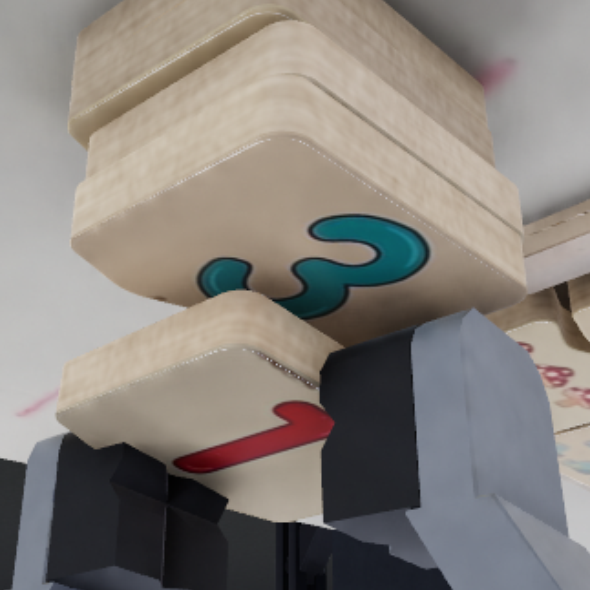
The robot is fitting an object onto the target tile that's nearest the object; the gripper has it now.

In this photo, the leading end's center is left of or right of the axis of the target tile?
left
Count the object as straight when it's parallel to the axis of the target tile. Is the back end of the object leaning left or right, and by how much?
Left, 2.0°
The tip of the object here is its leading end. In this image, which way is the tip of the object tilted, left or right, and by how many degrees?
Right, 2.0 degrees
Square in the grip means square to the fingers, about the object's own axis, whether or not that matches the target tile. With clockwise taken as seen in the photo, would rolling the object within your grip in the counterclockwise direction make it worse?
Yes
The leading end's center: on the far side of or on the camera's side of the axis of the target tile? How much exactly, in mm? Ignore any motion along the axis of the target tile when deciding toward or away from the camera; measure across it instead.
far side, 20 mm
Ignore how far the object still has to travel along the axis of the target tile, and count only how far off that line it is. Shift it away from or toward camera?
Toward
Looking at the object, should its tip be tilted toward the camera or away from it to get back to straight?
toward
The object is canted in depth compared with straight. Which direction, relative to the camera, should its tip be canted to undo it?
Toward the camera
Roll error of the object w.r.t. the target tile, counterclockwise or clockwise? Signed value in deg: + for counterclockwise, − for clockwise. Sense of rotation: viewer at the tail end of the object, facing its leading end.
-1.0
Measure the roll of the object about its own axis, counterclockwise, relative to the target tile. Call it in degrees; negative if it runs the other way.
-1.0
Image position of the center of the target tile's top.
[298, 276]
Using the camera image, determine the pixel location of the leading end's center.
[258, 398]
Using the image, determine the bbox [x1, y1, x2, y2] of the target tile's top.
[80, 139, 523, 366]
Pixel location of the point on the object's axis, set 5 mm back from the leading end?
[256, 442]
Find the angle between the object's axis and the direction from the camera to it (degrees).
63.6°
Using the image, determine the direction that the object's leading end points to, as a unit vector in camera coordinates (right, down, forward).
[0.07, -0.83, 0.55]
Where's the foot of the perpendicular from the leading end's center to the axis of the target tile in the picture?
[298, 311]
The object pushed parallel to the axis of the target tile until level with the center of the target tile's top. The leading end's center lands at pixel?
[259, 367]
